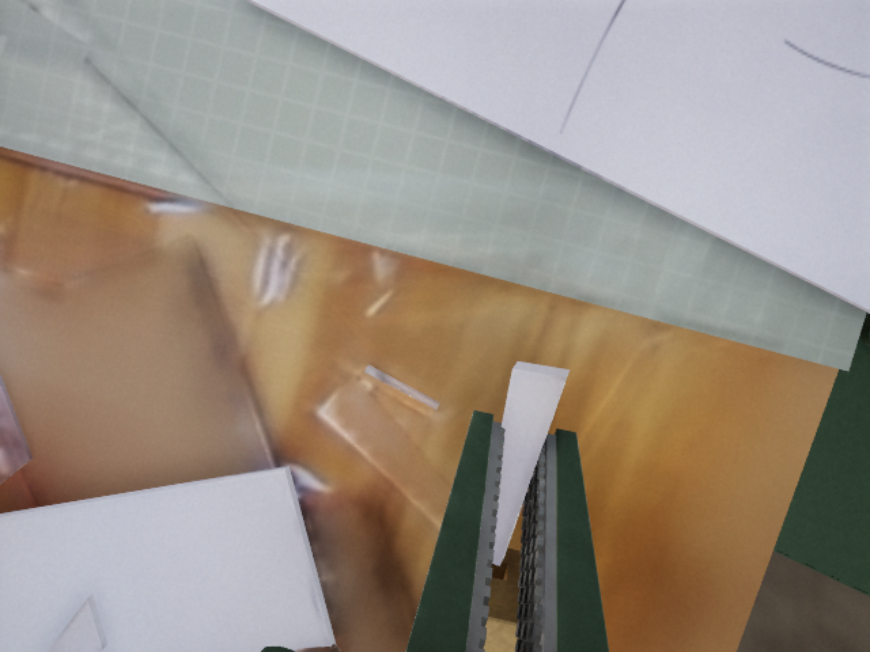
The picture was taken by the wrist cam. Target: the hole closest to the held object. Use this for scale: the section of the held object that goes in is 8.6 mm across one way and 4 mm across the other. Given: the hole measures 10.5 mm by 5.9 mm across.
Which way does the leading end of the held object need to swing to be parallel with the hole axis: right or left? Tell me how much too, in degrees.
Left, 1.0°

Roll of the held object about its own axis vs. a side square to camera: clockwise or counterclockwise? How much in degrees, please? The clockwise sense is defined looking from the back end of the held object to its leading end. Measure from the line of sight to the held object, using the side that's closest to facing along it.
Clockwise, 6.9°

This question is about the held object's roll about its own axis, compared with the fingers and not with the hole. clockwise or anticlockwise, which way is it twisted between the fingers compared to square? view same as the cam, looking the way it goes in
clockwise

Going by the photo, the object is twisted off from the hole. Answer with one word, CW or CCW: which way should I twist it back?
CCW

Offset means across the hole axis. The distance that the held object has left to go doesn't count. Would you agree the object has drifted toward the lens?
No

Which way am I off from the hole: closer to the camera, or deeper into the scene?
Deeper into the scene.
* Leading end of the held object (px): [489, 558]
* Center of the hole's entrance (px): [486, 567]
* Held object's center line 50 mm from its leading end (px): [533, 389]
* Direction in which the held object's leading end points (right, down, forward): [-0.16, 0.88, 0.44]
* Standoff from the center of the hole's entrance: 1 mm
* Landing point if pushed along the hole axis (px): [489, 560]
